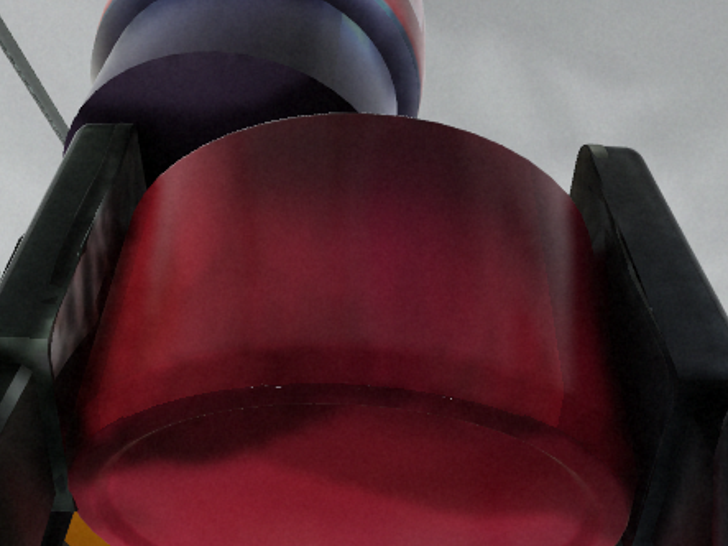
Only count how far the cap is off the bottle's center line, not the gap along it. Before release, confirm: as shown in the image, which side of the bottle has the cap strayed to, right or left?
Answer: Right

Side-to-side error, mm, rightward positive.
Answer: 16.2 mm

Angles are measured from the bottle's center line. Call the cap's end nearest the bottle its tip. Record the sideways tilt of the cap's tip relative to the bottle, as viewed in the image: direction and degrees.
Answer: Left, 1.6°

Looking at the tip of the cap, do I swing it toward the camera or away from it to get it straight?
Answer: Away

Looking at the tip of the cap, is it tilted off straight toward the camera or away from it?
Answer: Toward

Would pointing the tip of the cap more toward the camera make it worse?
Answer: Yes
